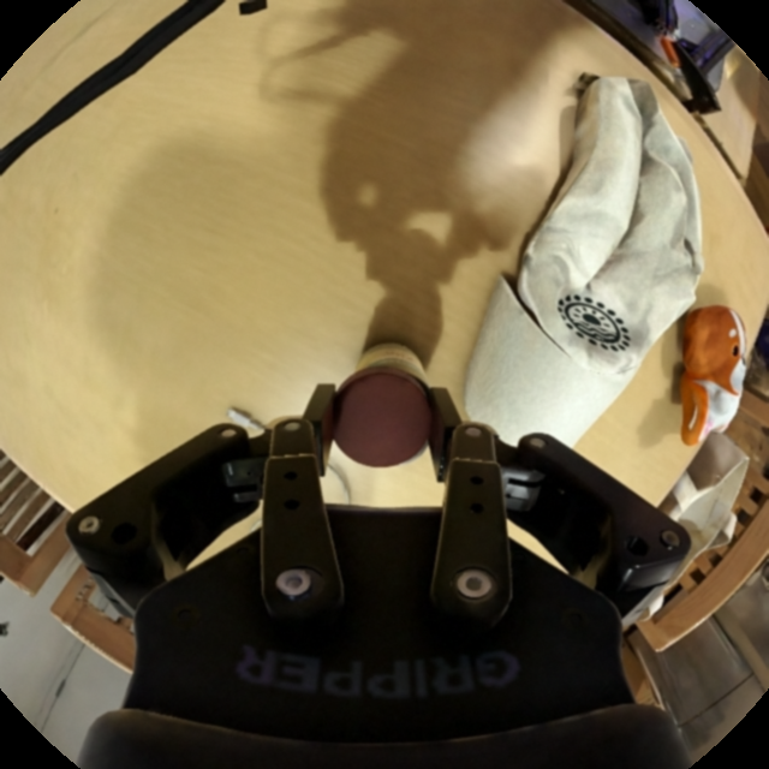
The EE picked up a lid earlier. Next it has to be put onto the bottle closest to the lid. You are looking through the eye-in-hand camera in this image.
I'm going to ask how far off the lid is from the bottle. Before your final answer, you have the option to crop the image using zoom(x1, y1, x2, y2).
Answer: zoom(290, 280, 520, 510)
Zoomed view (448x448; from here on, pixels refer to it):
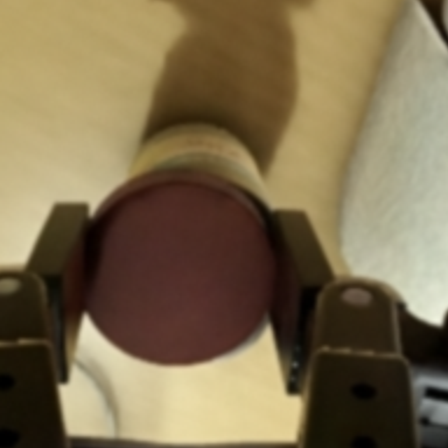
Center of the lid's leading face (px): (176, 260)
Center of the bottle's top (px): (204, 303)
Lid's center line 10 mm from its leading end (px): (176, 279)
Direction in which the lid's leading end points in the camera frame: [-0.02, -0.30, 0.95]
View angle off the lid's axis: 22 degrees
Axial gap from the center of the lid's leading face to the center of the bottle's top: 10 mm
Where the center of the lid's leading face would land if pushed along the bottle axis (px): (176, 242)
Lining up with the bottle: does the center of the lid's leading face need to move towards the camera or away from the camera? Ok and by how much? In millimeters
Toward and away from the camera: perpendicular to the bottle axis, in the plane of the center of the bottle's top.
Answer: 16 mm away
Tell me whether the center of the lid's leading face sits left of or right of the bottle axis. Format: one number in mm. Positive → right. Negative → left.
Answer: -6
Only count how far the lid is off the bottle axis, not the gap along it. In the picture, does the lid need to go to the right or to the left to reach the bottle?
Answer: It needs to go to the right.
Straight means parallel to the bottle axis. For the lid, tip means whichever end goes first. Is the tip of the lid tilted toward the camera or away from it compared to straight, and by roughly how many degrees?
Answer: Away from the camera, 3°
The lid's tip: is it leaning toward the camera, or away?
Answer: away
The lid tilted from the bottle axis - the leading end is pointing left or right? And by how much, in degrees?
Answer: 0 degrees
